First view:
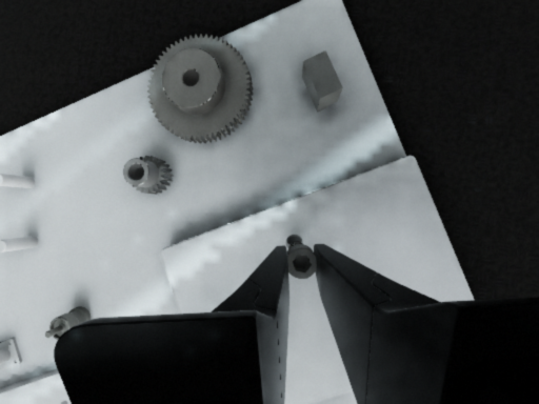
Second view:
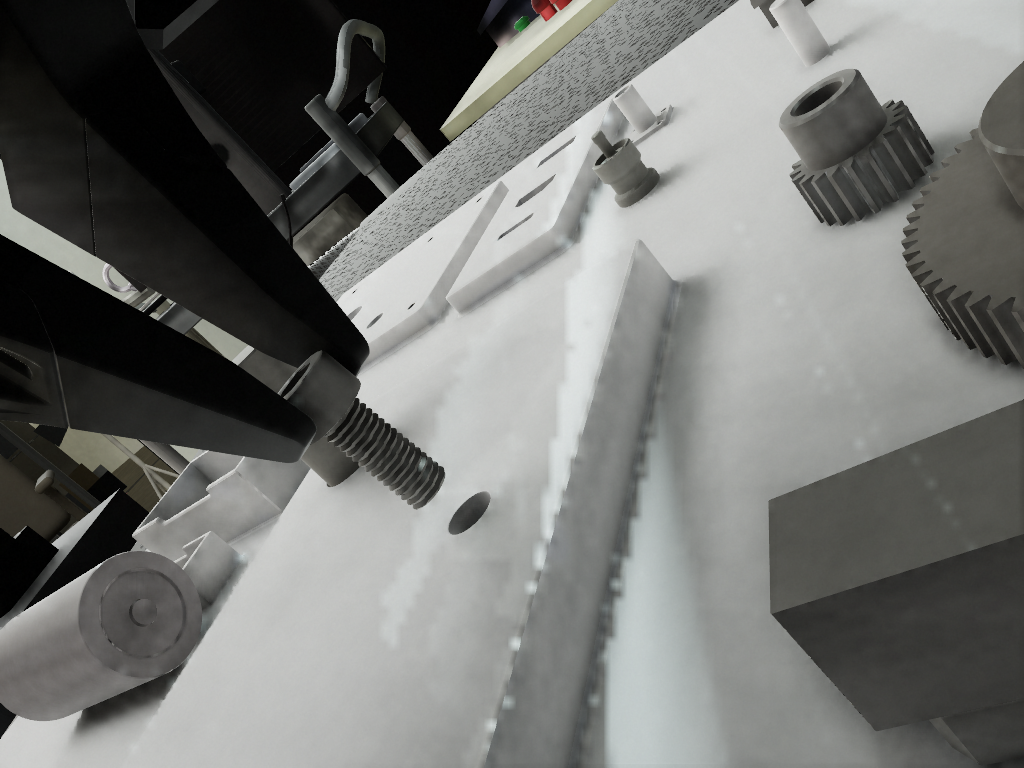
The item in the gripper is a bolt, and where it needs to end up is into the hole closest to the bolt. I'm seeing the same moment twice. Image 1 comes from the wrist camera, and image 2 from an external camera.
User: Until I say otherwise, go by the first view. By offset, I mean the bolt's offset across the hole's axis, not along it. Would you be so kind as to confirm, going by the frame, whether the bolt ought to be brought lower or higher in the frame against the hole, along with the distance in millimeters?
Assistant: Higher, 2.0 mm
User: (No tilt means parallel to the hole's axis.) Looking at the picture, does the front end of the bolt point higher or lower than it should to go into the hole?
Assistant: higher
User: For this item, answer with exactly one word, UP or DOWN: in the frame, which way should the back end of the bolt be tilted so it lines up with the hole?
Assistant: UP
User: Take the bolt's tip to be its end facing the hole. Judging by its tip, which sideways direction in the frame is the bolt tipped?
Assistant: Left
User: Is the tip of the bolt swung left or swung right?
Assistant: It's swung left.
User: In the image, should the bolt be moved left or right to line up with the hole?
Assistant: Left
